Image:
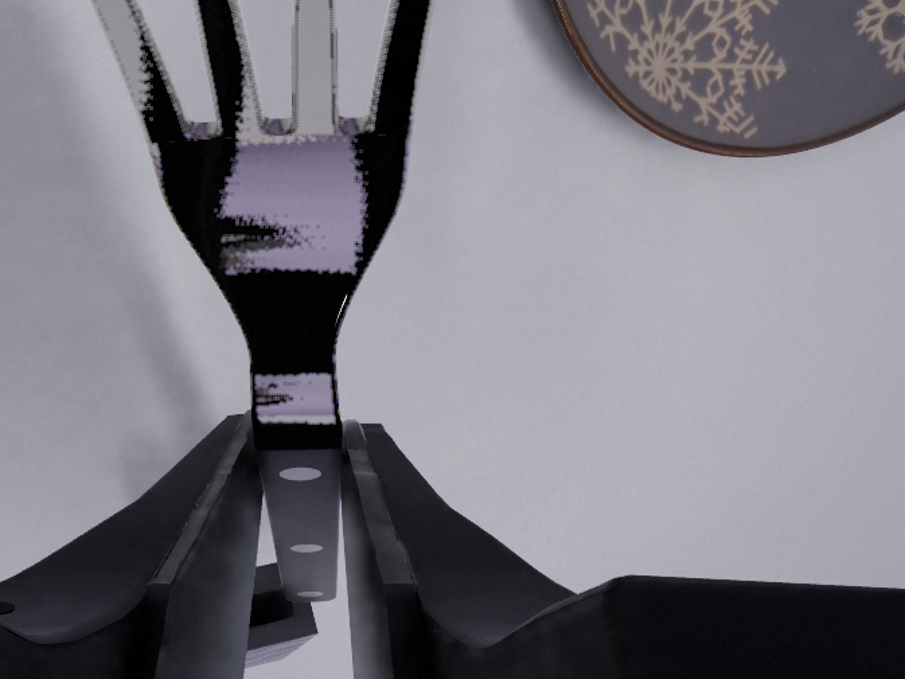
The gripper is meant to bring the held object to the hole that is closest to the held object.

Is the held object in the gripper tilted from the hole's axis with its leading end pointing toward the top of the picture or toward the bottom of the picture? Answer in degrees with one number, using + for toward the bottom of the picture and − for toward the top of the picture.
0.4
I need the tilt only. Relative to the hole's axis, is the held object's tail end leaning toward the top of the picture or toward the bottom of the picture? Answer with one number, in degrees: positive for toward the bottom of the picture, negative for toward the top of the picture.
-0.4
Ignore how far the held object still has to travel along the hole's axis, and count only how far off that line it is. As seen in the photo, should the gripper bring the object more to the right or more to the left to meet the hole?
It should bring it more to the left.
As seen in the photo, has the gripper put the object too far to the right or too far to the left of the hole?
It has put it too far to the right.
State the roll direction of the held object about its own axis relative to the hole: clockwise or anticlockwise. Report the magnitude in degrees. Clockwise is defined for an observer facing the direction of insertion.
13.9 deg clockwise
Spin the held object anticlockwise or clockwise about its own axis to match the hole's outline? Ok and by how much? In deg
13.9 deg anticlockwise
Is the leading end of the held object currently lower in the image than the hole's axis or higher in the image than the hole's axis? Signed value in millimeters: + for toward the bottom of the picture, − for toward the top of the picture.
-2
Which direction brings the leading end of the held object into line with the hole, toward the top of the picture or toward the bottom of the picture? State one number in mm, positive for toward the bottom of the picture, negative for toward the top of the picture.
2
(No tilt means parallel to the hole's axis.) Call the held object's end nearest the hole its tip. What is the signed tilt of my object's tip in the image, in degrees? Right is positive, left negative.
12.3°
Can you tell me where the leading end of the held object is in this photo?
(310, 592)
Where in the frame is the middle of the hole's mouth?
(261, 606)
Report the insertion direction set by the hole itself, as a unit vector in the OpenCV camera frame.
[-0.18, 0.44, 0.88]
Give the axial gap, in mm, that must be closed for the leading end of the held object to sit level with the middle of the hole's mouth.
Can't tell exactly when looking along the axis: roughly 0 to 17 mm. A side view would help.
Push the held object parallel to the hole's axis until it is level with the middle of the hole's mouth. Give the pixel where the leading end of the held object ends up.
(300, 601)
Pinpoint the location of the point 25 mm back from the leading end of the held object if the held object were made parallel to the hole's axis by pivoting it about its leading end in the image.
(332, 571)
